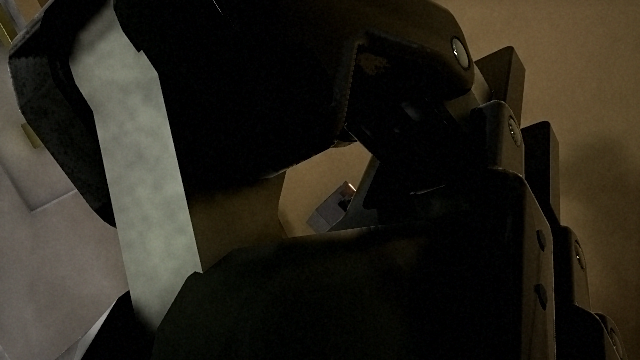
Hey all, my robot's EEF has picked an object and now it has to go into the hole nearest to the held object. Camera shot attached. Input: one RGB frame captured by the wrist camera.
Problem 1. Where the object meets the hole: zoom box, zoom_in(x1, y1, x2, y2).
zoom_in(310, 150, 410, 250)
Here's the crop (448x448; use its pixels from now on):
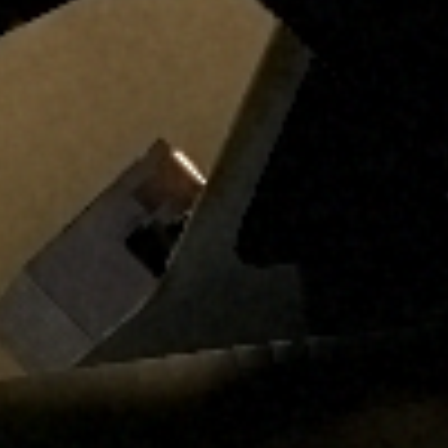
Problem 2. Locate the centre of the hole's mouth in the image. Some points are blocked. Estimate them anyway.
(193, 285)
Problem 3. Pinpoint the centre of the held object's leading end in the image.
(177, 237)
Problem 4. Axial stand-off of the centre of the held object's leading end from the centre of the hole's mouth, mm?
Can't tell exactly when looking along the axis: probably 0 to 19 mm. A side view would settle it.
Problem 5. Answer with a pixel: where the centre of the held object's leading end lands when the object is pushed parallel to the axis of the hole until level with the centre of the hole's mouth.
(174, 240)
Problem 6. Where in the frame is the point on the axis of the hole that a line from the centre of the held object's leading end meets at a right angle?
(196, 283)
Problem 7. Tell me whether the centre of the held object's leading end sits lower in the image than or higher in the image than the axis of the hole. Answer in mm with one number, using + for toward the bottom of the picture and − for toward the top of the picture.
-5.5
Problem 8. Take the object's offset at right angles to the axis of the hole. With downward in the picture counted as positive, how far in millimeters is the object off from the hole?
-5.5 mm
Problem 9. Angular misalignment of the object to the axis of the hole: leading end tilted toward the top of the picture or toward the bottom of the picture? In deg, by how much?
Hard to tell from this view: somewhere between 10 degrees up and 24 degrees down. A closer look or another angle would help.
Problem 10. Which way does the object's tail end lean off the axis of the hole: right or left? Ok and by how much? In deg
Unclear from this view: somewhere between 30 degrees left and 5 degrees right. I'd look again from closer, or from another side.
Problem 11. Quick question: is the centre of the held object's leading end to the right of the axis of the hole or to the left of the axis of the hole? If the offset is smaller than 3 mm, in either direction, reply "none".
none
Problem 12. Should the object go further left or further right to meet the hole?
right
